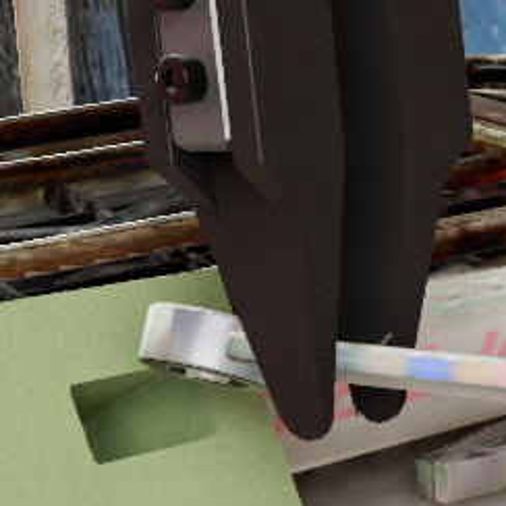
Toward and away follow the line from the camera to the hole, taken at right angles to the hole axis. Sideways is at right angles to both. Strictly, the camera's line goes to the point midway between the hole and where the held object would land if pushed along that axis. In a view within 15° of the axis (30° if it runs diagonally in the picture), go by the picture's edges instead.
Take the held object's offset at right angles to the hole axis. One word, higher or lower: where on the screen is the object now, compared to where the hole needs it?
higher
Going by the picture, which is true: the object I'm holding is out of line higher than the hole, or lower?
higher
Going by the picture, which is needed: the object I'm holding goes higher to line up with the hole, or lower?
lower
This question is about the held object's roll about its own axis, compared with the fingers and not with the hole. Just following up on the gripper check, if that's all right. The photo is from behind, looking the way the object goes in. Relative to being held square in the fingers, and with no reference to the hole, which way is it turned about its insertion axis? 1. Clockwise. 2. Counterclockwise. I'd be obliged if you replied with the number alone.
1
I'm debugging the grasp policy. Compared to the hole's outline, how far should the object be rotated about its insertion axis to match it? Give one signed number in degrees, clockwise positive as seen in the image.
-22°
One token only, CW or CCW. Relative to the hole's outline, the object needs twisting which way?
CCW
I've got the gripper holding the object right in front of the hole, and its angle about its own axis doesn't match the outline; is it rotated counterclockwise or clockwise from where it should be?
It's rotated 22° clockwise from where it should be.
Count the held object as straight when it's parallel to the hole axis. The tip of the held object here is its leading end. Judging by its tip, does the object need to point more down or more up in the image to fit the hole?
down
